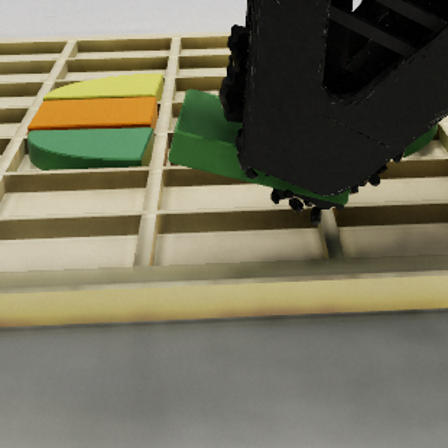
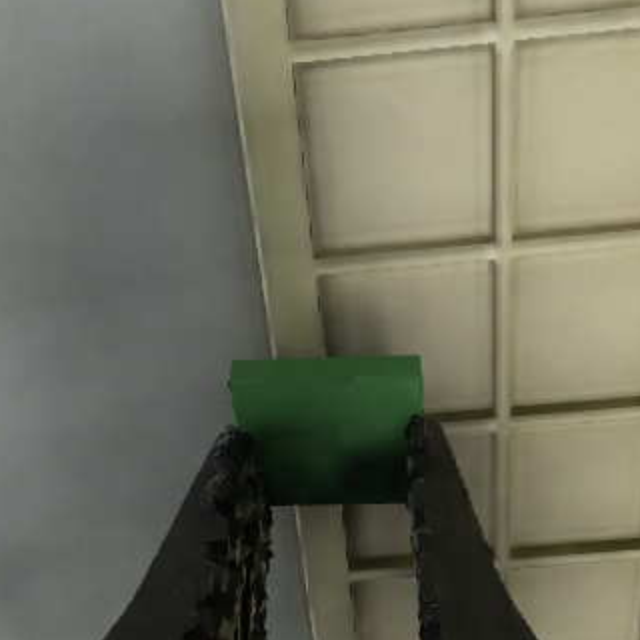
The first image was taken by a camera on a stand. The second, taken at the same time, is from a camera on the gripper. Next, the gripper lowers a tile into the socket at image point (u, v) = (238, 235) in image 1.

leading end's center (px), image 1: [259, 159]
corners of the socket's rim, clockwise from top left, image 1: [155, 214], [319, 207], [330, 259], [146, 266]
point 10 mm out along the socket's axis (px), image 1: [235, 175]
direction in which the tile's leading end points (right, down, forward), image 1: [-0.25, 0.90, 0.35]
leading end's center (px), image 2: [332, 423]
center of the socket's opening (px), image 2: [409, 350]
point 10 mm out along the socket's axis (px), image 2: [412, 377]
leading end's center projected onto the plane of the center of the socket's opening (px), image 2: [335, 377]
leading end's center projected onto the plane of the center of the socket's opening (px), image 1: [263, 258]

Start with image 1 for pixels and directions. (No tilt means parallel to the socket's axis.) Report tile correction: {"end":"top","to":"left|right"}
{"end":"top","to":"left"}

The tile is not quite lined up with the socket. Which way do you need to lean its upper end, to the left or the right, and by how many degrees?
To the left, 16°

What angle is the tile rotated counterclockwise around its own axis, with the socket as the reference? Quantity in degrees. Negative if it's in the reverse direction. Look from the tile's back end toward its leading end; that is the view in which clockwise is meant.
-2

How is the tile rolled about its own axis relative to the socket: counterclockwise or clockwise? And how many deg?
clockwise, 2°

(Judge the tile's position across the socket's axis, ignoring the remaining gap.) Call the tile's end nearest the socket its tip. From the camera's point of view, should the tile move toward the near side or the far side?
Toward the far side.

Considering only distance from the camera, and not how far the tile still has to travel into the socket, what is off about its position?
It is too close to the camera

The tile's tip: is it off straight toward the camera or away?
Away, by 2°.

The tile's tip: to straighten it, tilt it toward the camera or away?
Toward, by 2°.

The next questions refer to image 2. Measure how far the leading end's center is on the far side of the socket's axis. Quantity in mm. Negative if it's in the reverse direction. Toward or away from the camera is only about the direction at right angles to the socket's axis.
+4.4
